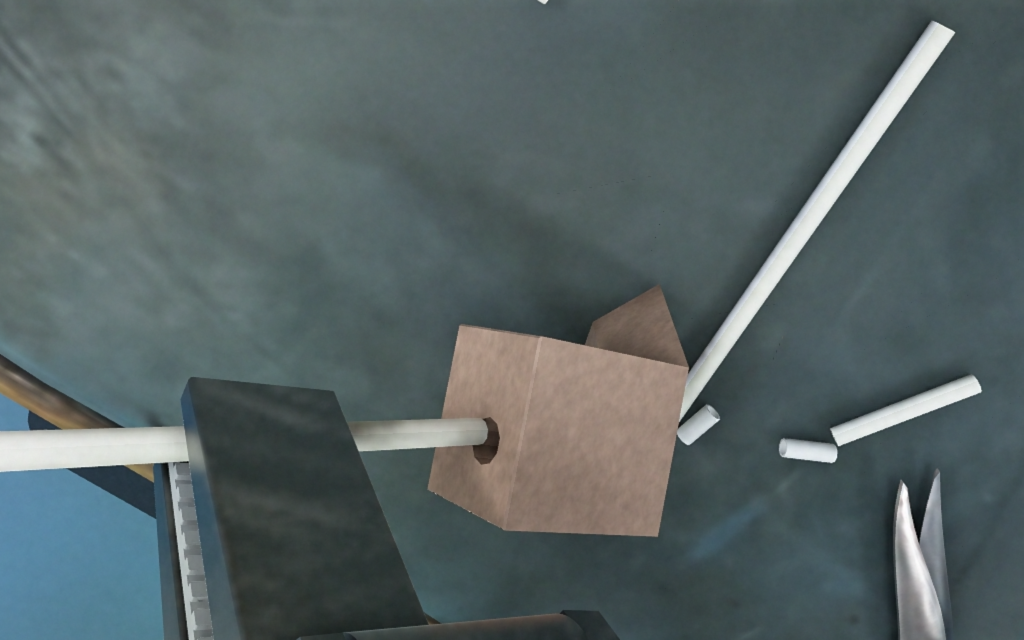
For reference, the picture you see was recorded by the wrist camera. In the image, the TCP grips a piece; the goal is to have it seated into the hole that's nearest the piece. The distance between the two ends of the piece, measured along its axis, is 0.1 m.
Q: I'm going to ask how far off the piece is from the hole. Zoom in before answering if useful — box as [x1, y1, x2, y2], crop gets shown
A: [340, 320, 540, 520]
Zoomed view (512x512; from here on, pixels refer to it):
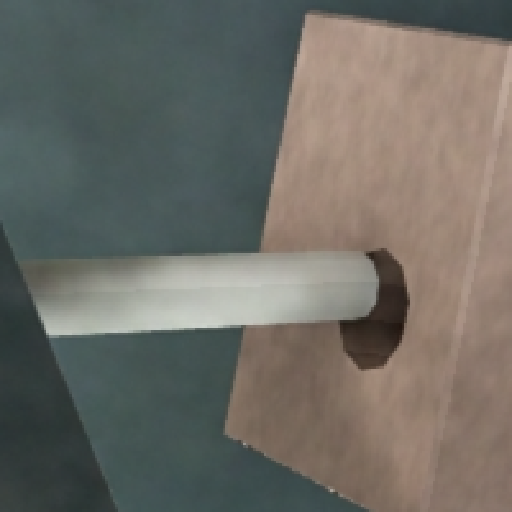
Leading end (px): x=356, y=284
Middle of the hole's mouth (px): x=373, y=309
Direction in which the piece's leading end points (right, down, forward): [0.74, 0.06, 0.67]
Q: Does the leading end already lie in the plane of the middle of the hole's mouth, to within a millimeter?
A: Yes
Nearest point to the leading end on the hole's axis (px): x=365, y=308
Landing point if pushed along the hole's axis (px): x=363, y=285
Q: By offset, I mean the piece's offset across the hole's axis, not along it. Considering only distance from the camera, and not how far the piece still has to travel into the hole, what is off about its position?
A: It is too far from the camera
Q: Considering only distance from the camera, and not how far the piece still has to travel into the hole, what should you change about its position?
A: Move it closer to the camera
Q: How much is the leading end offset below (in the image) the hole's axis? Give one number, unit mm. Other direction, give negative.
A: -1.7
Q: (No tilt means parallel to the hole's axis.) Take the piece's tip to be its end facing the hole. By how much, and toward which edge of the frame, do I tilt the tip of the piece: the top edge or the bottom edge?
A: 7° toward the bottom edge
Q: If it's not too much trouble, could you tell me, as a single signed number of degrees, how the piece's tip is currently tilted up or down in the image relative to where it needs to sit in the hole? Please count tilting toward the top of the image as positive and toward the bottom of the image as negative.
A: +7°
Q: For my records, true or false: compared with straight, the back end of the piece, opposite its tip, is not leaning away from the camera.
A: True
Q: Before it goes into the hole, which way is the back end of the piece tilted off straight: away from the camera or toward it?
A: The back end is tilted 7° toward the camera.
